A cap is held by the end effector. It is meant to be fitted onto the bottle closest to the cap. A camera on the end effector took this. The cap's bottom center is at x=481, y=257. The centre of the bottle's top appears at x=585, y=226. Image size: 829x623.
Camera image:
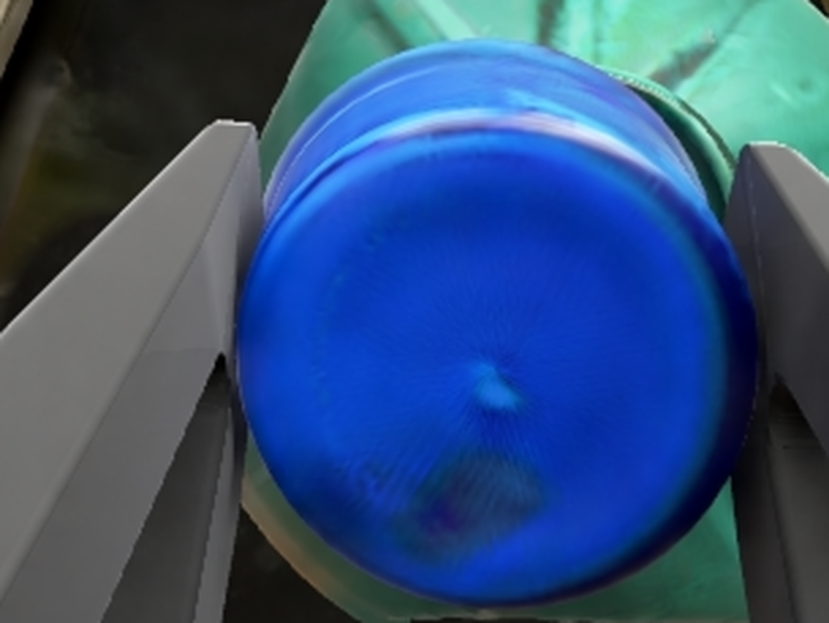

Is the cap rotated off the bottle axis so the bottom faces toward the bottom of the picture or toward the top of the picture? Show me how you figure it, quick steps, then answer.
Bottom at x=481, y=257
20 mm back along its center line: x=495, y=370
If it were straight, that would be at x=478, y=237
The difference has a component of 132.7 px toward the bottom of the picture
At about 17.08 px/mm, that's 132.7 / 17.08 = 7.8 mm
Its top leans asin(7.8 / 20) = 23° that way, so its bottom points toward the top of the picture
Answer: Up

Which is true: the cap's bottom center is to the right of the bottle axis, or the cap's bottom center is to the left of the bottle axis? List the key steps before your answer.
Bottom at x=481, y=257, bottle at x=585, y=226
Gap along the axis ≈ 9.1 mm
Pushed straight on, it lands at x=483, y=264
Its miss has a component of 104.4 px to the left
Scale that way ≈ 11.86 px/mm
Offset = 104.4 / 11.86 = 8.8 mm
Answer: Left

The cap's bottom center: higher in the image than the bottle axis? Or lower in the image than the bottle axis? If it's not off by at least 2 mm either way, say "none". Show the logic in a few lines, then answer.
Bottom at x=481, y=257, bottle at x=585, y=226
Gap along the axis ≈ 9.1 mm
Pushed straight on, it lands at x=483, y=264
Its miss has a component of 36.8 px toward the bottom of the picture
Scale that way ≈ 12.05 px/mm
Offset = 36.8 / 12.05 = 3.1 mm
Answer: Lower

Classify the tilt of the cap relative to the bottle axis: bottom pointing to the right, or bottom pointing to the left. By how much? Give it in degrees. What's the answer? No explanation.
2 degrees left
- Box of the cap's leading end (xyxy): [261, 36, 708, 470]
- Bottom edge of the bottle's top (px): x=595, y=397
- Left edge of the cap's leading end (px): x=260, y=261
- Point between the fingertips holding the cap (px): x=490, y=195
